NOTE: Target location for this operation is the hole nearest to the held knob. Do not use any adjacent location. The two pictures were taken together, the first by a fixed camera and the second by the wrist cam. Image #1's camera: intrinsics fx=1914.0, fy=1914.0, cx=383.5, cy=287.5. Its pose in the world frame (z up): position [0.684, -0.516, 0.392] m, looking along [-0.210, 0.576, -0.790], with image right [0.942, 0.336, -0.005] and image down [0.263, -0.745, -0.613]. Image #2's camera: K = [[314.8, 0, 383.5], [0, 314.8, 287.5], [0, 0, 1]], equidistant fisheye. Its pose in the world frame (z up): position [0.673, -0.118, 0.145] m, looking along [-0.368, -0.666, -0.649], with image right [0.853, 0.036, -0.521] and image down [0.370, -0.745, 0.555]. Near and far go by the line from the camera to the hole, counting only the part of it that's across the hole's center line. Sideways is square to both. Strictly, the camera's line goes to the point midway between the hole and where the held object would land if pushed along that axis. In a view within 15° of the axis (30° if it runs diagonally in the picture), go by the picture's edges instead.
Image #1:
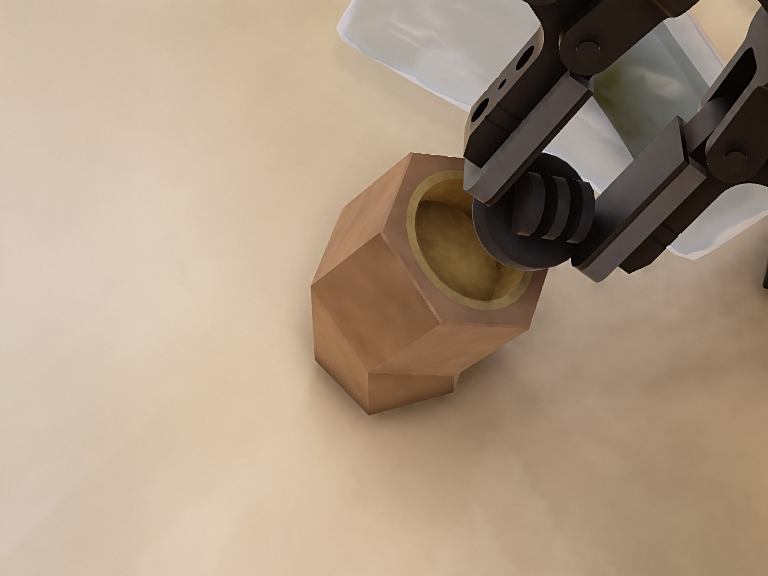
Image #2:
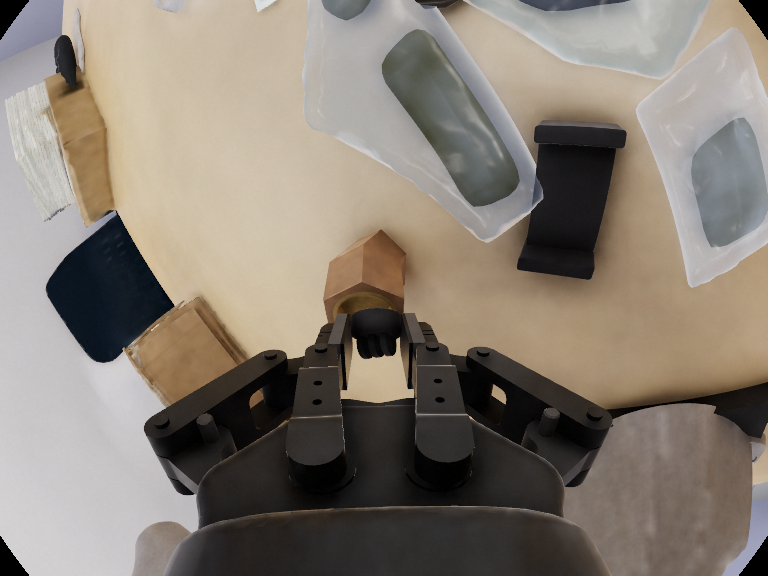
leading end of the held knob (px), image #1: (524, 213)
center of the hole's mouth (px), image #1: (471, 239)
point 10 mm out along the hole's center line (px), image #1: (495, 222)
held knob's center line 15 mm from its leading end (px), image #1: (552, 206)
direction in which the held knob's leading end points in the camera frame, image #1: [-0.36, 0.07, 0.93]
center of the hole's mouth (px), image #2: (364, 315)
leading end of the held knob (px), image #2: (376, 317)
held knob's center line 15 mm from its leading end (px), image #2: (376, 345)
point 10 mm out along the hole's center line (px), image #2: (364, 329)
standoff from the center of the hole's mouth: 9.0 mm
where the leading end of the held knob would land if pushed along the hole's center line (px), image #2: (376, 305)
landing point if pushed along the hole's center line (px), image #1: (502, 229)

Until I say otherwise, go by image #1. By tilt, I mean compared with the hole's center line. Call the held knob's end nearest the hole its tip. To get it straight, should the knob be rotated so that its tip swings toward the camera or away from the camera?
Toward the camera

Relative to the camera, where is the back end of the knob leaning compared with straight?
Toward the camera

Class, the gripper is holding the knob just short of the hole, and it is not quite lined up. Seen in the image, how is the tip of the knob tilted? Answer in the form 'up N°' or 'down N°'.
up 9°

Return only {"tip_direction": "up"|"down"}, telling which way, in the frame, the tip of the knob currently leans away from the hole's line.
{"tip_direction": "up"}

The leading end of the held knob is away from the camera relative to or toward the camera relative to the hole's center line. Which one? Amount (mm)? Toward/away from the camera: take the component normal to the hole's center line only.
9.9 mm away

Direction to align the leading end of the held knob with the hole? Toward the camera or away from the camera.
toward
